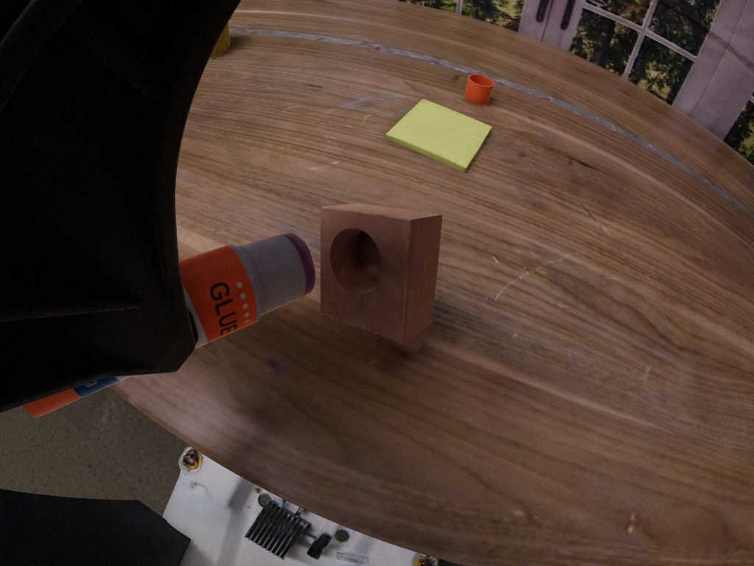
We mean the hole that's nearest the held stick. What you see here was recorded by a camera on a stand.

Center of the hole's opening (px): (354, 261)
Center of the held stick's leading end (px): (300, 262)
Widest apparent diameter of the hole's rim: 67 px
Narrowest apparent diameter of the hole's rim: 50 px
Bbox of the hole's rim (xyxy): [330, 227, 381, 294]
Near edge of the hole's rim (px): (380, 254)
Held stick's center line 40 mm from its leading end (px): (198, 299)
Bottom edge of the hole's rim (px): (363, 293)
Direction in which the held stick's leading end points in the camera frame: [0.73, -0.32, 0.61]
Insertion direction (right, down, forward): [0.60, -0.23, 0.77]

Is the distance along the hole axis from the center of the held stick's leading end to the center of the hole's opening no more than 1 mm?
No
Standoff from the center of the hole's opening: 24.4 mm
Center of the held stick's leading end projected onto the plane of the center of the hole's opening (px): (344, 250)

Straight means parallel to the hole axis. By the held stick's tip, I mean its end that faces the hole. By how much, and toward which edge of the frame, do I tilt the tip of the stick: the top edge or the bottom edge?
4.2° toward the bottom edge

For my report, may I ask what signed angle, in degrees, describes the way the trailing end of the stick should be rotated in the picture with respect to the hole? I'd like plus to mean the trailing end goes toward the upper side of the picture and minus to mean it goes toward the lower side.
+4.2°

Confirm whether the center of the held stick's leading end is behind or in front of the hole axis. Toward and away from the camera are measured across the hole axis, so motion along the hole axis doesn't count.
Behind

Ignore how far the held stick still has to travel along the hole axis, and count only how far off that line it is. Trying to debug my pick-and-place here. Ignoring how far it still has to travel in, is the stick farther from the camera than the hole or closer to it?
Farther

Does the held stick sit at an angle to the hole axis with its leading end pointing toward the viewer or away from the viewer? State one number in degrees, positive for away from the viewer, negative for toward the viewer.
-12.5
